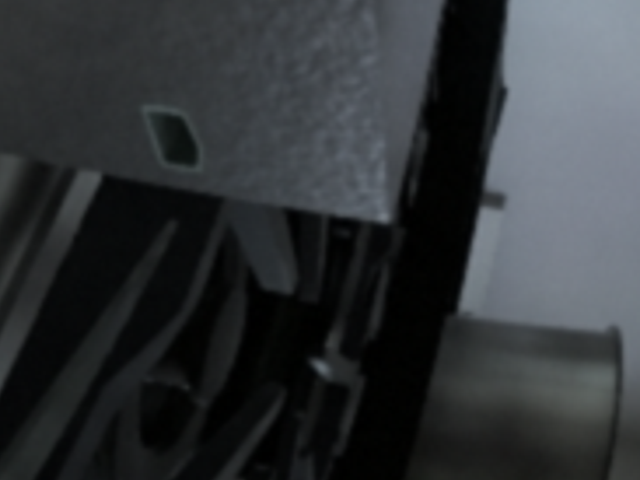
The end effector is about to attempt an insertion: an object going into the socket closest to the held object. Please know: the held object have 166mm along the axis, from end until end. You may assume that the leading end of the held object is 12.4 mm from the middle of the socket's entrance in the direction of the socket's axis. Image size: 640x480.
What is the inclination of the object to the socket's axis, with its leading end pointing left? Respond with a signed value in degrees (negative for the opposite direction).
-6.8
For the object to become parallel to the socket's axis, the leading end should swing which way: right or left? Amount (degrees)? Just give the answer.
left, 6.8°
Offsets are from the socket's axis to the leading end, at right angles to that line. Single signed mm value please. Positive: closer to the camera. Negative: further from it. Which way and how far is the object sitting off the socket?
7.1
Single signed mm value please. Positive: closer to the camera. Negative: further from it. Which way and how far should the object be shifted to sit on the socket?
-7.1
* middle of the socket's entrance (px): (176, 140)
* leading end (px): (174, 220)
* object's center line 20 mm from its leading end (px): (63, 403)
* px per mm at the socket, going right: 9.7
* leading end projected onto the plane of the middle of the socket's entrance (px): (217, 115)
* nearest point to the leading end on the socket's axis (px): (132, 239)
